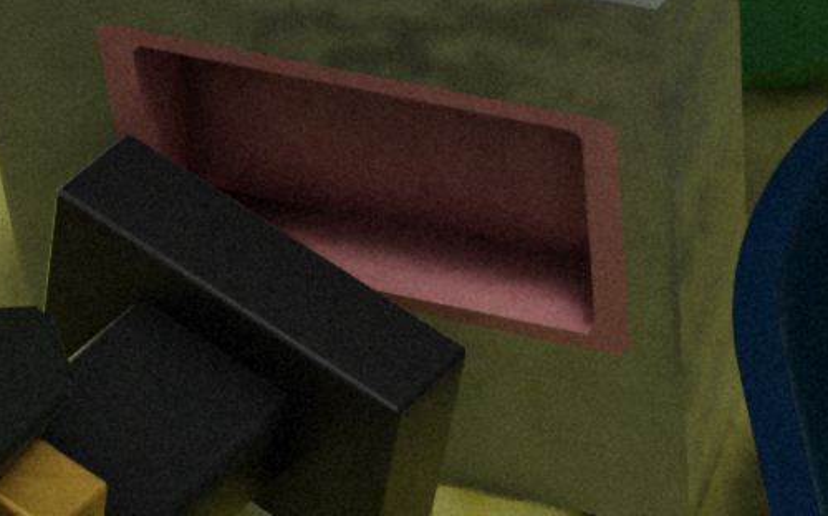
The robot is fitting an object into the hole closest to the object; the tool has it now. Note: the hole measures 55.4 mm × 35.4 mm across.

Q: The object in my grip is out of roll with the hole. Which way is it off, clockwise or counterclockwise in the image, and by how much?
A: Clockwise, by 10°.
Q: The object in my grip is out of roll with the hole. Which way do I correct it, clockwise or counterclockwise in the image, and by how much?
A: Counterclockwise, by 10°.
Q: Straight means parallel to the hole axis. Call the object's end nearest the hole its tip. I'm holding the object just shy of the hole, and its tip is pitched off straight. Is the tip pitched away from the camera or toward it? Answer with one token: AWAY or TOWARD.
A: AWAY
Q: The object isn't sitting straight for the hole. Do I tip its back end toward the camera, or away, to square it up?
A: Away
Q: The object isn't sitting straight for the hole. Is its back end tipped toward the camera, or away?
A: Toward
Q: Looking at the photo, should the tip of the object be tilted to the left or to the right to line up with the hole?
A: To the left.
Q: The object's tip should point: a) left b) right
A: a
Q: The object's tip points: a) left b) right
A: b
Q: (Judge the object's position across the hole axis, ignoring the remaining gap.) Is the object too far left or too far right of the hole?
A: left
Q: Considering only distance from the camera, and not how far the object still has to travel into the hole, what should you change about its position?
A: Move it closer to the camera
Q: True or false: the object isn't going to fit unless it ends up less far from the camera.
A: True
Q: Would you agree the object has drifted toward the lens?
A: No
